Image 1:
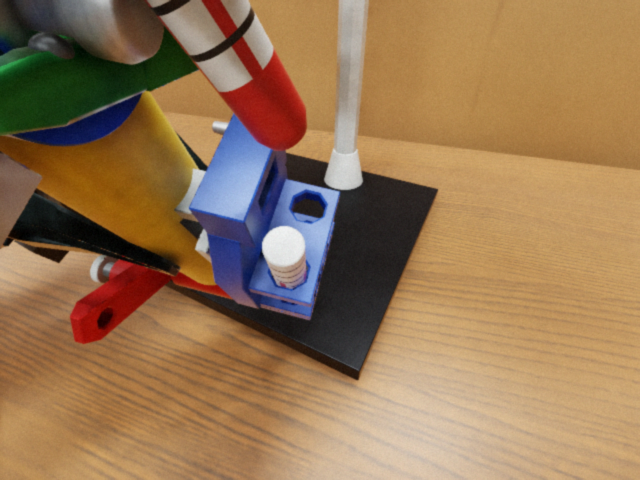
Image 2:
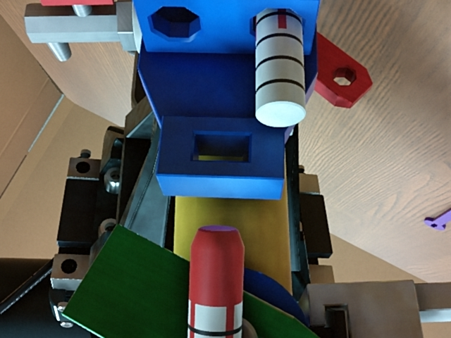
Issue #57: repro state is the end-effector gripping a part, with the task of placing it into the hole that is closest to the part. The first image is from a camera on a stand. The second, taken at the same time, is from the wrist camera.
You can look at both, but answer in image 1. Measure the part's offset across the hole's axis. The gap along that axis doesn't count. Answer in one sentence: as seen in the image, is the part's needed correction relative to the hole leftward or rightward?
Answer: Its needed correction is rightward.
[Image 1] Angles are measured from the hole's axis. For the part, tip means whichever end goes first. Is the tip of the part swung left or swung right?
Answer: It's swung right.
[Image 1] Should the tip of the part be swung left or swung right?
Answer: It should be swung left.
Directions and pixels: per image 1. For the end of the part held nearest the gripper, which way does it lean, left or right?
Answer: left
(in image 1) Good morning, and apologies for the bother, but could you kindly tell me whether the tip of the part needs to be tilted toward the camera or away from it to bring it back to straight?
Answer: Away
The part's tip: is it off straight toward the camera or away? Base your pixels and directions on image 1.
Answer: Toward, by 10°.
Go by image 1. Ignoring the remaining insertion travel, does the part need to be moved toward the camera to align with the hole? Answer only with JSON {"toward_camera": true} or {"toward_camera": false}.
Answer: {"toward_camera": false}
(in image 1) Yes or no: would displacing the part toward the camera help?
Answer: No
